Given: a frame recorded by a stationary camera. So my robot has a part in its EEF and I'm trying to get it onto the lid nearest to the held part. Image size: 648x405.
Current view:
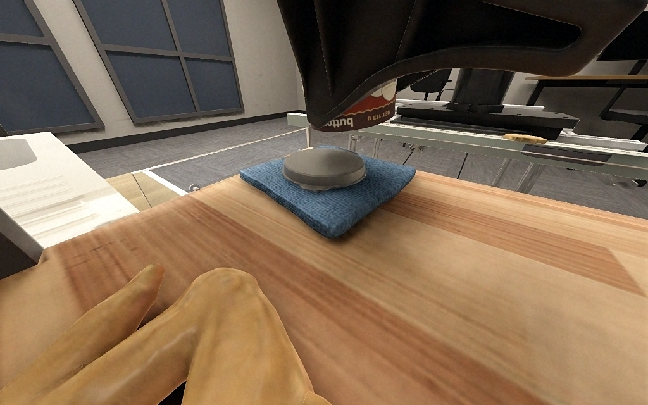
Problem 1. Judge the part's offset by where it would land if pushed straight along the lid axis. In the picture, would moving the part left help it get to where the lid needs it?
Yes
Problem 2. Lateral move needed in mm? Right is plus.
-19 mm
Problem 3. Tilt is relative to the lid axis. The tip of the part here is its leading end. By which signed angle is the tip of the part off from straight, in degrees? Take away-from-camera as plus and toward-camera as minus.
+6°
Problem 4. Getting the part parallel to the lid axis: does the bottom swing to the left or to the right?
Left
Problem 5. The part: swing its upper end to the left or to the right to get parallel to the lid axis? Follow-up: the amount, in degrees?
9 degrees right
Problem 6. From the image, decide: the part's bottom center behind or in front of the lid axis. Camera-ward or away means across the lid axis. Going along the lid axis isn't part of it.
Behind
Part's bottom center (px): (350, 117)
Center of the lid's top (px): (324, 159)
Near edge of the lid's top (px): (320, 176)
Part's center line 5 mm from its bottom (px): (350, 110)
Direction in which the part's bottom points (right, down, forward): [0.16, 0.79, 0.60]
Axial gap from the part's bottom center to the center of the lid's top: 28 mm
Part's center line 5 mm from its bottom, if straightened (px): (351, 110)
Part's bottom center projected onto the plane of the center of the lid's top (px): (348, 152)
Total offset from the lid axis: 27 mm
